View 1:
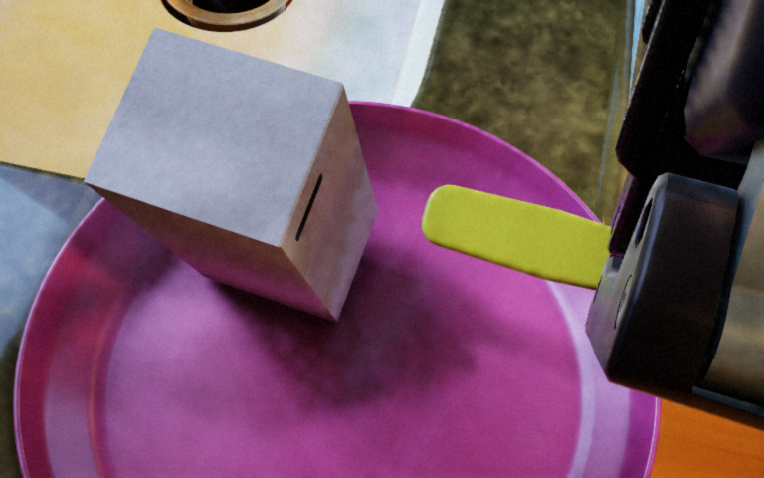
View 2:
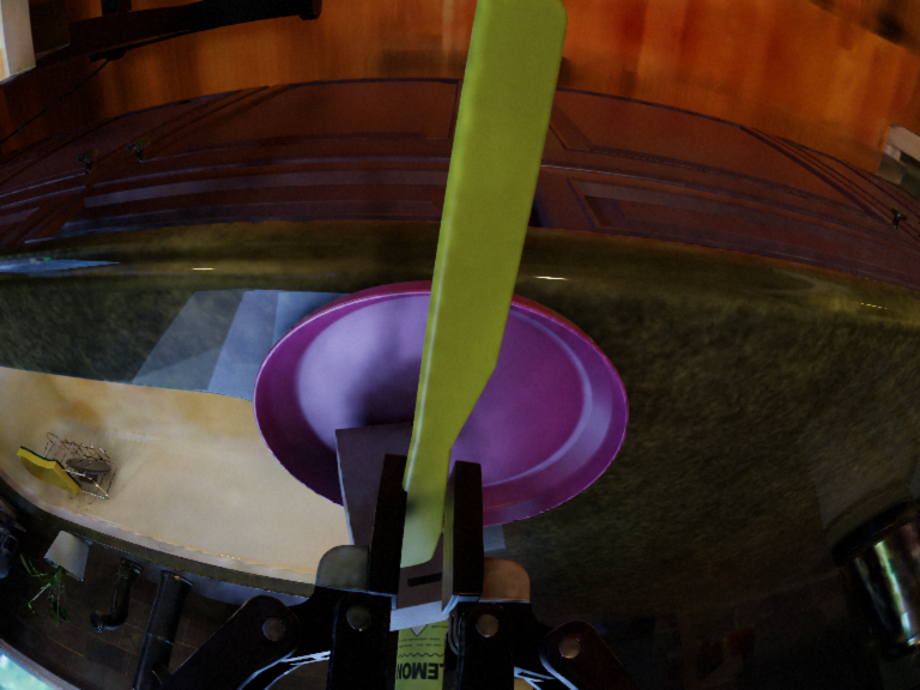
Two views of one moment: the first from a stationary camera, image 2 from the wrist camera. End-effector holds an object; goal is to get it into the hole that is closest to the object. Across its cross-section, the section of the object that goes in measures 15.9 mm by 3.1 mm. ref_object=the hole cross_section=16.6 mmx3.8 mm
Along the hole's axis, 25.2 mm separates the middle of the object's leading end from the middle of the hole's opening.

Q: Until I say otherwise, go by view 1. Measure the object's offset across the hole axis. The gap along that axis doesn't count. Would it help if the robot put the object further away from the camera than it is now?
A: No

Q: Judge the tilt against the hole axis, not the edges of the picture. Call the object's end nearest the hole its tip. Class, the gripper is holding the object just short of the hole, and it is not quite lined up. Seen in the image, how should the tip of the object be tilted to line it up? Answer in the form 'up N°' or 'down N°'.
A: up 2°
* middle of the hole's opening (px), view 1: (309, 207)
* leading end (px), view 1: (424, 209)
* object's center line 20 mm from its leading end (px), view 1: (510, 233)
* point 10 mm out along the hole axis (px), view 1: (350, 220)
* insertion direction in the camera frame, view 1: [-0.94, -0.31, 0.16]
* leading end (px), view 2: (412, 562)
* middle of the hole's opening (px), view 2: (426, 579)
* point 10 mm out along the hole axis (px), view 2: (429, 572)
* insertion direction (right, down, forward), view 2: [-0.17, 0.74, 0.65]
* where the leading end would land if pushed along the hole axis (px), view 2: (407, 582)
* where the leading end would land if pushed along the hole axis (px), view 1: (321, 176)

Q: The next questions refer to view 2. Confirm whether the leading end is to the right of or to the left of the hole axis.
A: left

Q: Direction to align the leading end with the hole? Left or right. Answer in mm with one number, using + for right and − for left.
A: 7.2

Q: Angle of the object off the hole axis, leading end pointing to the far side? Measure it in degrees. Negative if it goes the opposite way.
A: 1
